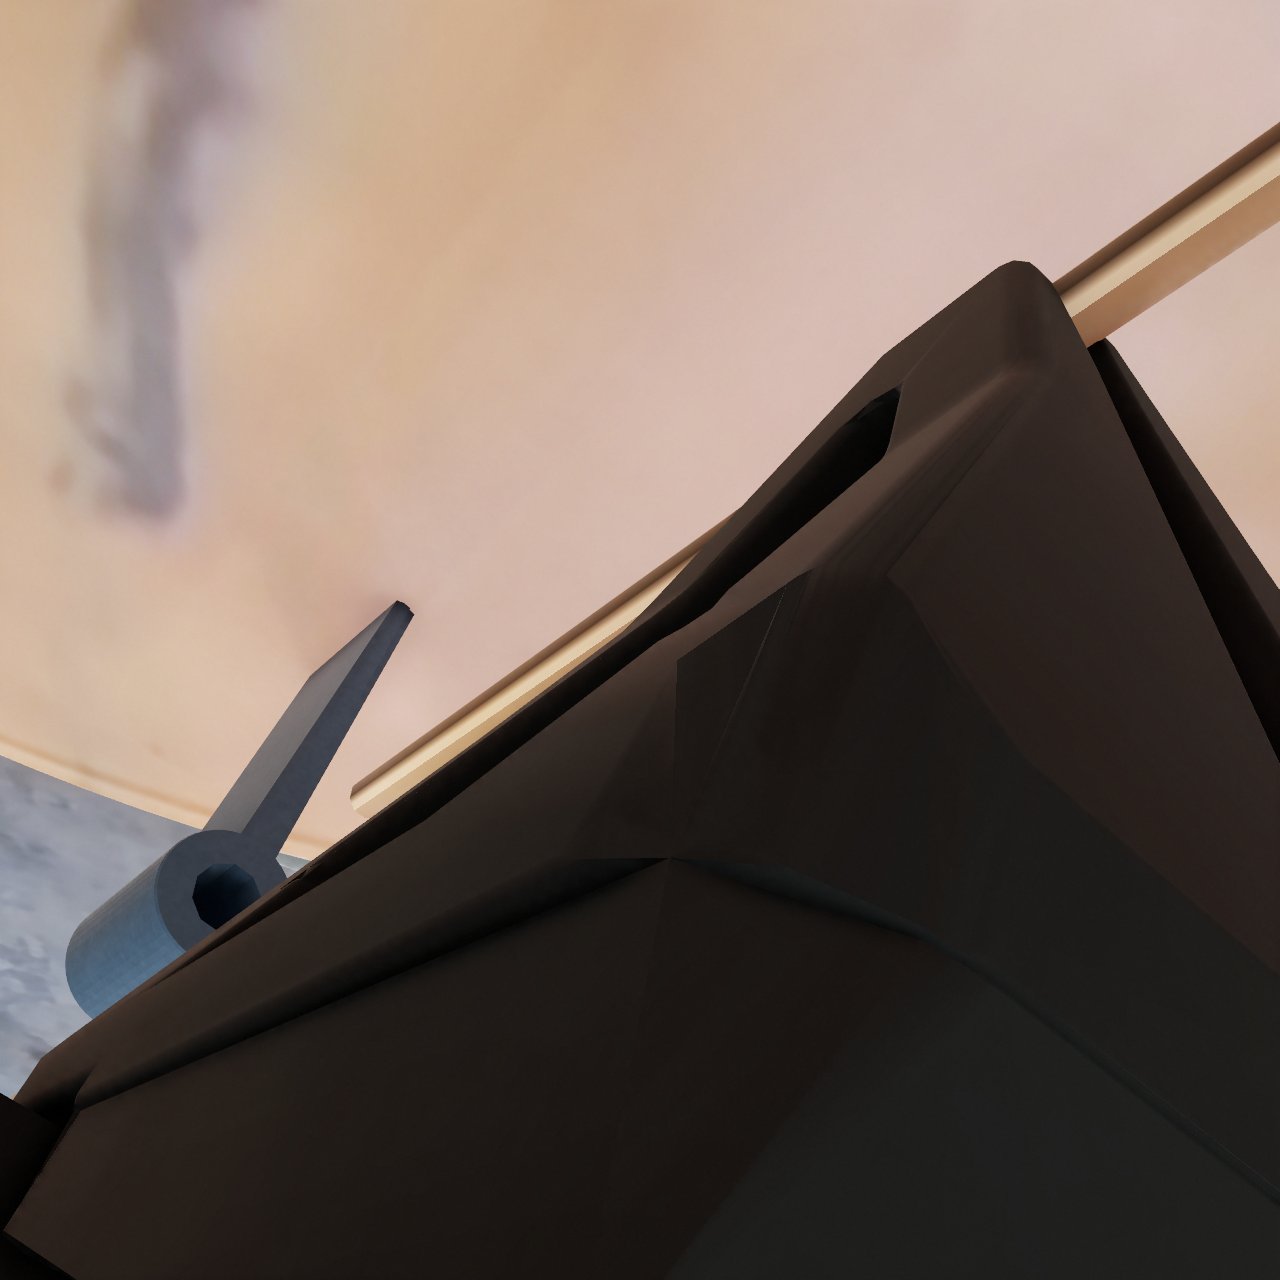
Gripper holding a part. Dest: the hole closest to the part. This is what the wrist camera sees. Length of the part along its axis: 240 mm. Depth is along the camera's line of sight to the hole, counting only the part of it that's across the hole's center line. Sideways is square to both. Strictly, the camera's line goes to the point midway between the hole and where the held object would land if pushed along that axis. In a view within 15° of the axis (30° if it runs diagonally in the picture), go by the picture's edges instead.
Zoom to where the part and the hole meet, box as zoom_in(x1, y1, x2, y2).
zoom_in(80, 560, 540, 1020)
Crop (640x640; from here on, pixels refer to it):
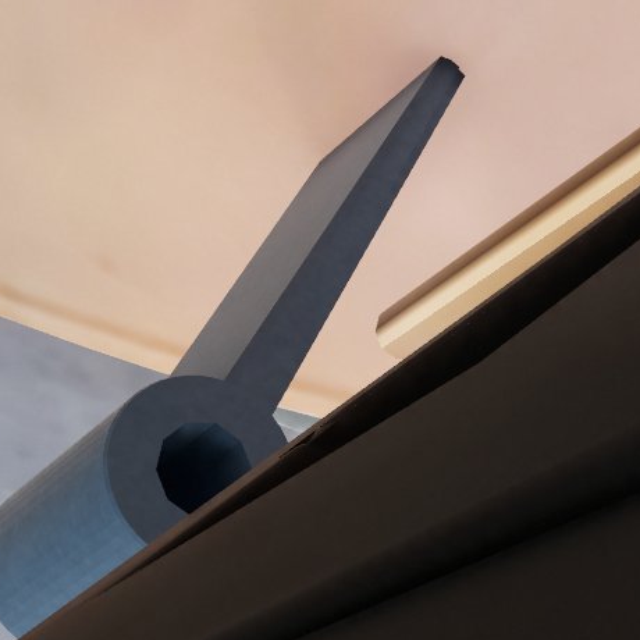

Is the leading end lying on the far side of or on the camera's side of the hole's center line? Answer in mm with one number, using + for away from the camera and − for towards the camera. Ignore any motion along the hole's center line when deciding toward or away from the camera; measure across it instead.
8.9

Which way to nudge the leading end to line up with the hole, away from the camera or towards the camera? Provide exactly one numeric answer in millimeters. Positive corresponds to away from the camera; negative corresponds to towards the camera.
-8.9

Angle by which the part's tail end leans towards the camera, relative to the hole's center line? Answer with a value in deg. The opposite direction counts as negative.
11

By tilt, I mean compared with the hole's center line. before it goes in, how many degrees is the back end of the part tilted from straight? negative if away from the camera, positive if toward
+11°

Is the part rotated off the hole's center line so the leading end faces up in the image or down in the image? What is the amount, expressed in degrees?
up, 1°

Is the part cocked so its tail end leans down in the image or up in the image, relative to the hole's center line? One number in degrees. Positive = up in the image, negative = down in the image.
-1

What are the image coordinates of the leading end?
(398, 334)

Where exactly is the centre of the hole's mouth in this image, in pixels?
(205, 469)

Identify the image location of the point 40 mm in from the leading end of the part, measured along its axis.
(595, 199)

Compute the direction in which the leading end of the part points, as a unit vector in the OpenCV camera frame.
[-0.56, 0.37, 0.74]

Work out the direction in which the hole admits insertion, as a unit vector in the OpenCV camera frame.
[-0.65, 0.45, 0.61]

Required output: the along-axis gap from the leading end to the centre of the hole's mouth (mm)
26.7 mm

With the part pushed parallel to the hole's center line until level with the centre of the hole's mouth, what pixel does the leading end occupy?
(267, 429)

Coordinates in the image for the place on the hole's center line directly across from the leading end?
(335, 375)
